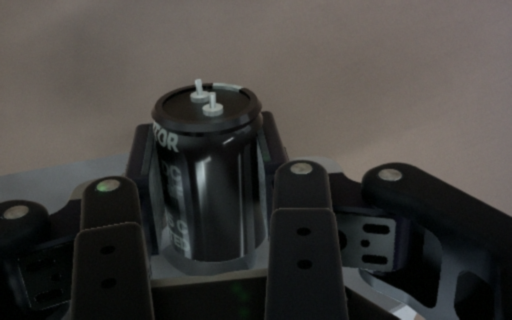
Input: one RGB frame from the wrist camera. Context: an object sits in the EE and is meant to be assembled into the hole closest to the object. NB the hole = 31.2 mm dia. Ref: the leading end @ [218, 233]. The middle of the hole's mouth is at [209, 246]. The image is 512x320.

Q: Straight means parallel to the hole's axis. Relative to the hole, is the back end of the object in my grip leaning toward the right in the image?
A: No
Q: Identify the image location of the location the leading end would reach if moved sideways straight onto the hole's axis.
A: [212, 232]
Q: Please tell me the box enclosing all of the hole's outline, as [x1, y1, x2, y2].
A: [159, 215, 257, 281]
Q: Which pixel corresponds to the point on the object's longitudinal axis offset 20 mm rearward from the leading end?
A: [213, 177]
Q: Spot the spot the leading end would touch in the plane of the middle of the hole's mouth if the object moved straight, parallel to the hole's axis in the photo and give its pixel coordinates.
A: [215, 246]
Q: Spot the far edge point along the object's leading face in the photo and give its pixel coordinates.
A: [224, 205]
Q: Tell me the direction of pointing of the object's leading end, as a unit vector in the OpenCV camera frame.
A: [0.04, 0.87, 0.49]
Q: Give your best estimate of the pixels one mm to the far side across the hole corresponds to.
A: 2.0
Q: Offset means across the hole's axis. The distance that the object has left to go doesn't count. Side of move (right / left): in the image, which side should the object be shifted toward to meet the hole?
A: Left
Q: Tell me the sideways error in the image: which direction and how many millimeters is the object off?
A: Right, 1.8 mm
